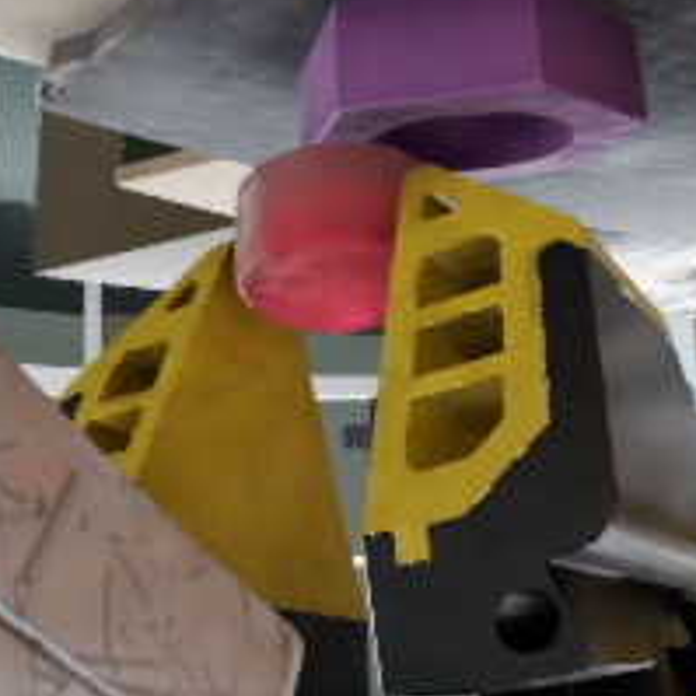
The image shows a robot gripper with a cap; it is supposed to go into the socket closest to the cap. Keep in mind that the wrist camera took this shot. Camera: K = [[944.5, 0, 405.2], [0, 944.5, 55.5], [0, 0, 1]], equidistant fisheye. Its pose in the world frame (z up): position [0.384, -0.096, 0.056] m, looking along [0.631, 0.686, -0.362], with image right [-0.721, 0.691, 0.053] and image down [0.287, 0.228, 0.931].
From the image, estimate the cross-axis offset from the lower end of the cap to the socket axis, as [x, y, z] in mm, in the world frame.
[-14.0, 16.2, 0.0]
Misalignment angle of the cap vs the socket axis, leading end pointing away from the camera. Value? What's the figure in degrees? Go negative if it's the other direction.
19
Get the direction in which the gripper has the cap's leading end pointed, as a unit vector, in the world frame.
[0.24, 0.21, -0.95]
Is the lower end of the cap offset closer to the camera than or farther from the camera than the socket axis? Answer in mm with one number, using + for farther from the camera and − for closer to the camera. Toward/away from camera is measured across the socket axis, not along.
-2.3
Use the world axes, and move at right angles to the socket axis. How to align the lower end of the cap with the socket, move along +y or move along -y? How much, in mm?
+y, 16.2 mm
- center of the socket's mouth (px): (470, 145)
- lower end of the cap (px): (339, 196)
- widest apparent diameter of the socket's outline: 211 px
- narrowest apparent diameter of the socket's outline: 57 px
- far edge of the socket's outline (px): (465, 171)
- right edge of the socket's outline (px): (574, 138)
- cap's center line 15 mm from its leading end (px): (343, 281)
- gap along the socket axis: 7.8 mm
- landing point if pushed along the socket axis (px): (337, 148)
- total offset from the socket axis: 21.4 mm
